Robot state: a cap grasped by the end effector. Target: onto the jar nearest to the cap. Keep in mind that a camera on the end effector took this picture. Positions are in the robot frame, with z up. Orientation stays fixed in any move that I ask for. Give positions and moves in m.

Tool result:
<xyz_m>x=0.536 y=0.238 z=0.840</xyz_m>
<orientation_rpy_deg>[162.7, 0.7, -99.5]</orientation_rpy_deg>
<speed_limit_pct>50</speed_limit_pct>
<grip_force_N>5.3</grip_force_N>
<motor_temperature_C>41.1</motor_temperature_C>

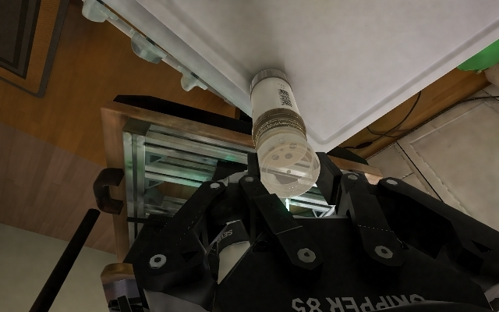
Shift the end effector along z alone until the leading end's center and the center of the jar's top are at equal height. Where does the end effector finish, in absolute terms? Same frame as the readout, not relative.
x=0.536 y=0.238 z=0.833
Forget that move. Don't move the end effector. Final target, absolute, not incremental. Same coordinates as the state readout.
x=0.536 y=0.238 z=0.840
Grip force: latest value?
5.3 N
